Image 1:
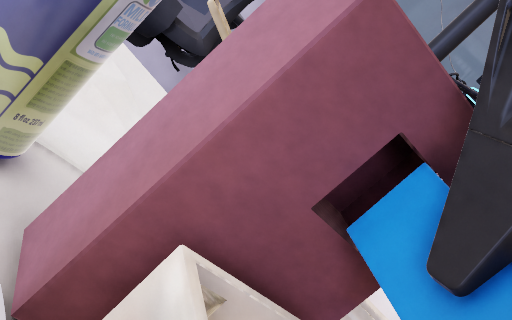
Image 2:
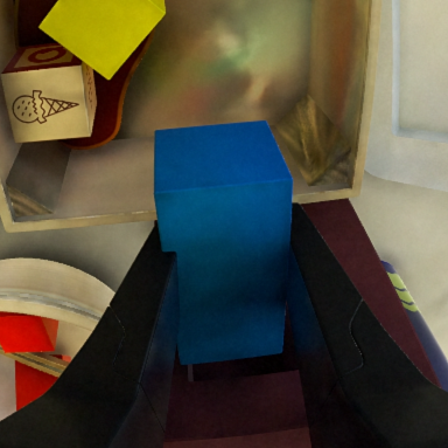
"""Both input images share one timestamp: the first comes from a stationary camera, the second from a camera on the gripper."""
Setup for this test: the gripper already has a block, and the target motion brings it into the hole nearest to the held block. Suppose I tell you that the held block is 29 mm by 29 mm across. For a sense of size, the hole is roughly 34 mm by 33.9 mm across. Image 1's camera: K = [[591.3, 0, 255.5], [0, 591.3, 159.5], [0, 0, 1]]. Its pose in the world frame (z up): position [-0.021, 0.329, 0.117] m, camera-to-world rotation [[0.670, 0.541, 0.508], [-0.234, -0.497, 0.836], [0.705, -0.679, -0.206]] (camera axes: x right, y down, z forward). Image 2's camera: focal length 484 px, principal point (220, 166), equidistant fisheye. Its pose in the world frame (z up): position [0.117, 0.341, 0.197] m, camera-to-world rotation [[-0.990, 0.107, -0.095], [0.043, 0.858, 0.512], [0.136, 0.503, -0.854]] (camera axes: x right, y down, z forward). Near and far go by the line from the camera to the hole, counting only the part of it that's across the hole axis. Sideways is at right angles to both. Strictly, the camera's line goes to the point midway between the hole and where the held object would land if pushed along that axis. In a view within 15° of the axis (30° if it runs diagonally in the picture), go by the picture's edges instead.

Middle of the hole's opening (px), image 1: (386, 202)
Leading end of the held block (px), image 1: (410, 221)
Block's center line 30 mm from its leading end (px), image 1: (465, 291)
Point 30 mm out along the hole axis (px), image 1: (434, 267)
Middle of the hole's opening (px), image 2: (239, 333)
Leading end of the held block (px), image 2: (225, 322)
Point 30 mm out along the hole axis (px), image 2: (237, 264)
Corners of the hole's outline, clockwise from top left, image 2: (184, 299), (282, 290), (303, 369), (188, 381)
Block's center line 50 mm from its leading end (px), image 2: (218, 183)
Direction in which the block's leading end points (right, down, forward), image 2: [0.04, 0.86, 0.51]
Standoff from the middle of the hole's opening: 0.0082 m
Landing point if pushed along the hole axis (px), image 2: (226, 339)
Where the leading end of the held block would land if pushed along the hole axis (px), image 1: (398, 205)
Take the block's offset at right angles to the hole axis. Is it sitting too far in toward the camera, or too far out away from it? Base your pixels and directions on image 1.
Too far out away from it
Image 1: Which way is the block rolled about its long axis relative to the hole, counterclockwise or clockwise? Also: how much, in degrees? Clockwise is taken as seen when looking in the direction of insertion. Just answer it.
Counterclockwise, 1°
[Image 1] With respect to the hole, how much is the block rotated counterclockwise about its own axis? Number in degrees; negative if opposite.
1
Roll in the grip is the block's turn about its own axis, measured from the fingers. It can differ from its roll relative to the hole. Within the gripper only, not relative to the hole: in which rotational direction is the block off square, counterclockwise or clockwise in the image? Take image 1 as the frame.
Counterclockwise
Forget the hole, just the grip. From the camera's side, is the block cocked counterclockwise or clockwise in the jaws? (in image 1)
counterclockwise
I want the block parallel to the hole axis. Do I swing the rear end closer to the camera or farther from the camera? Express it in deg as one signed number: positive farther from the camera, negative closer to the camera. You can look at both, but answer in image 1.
0
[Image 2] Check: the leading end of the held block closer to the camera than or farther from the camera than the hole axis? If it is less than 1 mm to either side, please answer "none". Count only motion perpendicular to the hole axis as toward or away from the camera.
Closer
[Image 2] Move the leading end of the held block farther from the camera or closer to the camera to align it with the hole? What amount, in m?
Farther, 0.0023 m
